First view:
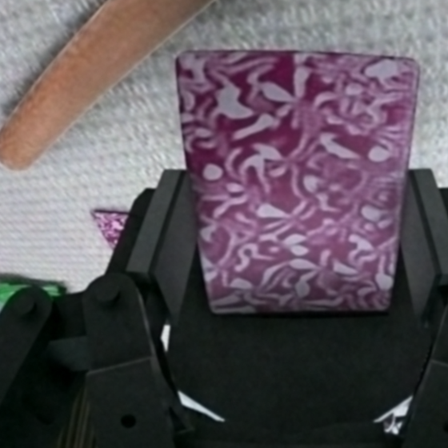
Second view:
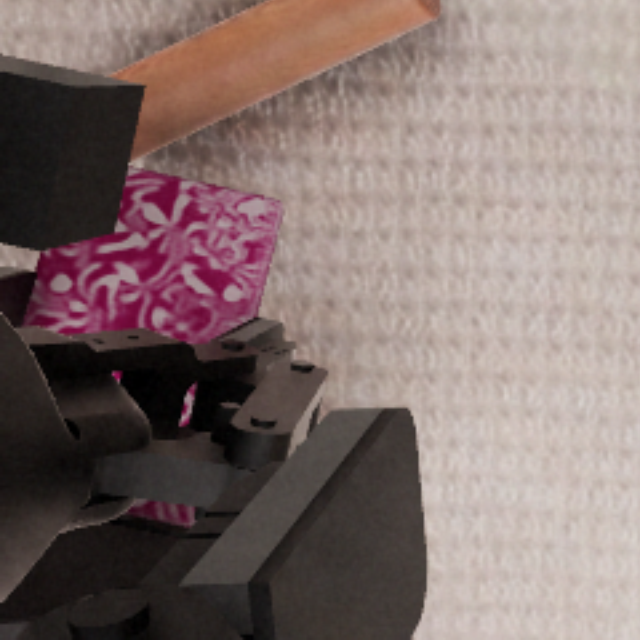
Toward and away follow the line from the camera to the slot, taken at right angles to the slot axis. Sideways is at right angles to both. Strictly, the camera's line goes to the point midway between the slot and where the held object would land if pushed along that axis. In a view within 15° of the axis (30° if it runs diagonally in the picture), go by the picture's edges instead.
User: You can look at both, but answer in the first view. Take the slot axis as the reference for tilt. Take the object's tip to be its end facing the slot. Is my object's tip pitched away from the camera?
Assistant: No.

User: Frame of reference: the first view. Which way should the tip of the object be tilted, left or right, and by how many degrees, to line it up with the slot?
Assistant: Left, 2 degrees

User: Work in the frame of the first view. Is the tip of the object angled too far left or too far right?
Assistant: Too far right

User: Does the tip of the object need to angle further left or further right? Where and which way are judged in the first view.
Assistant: Further left
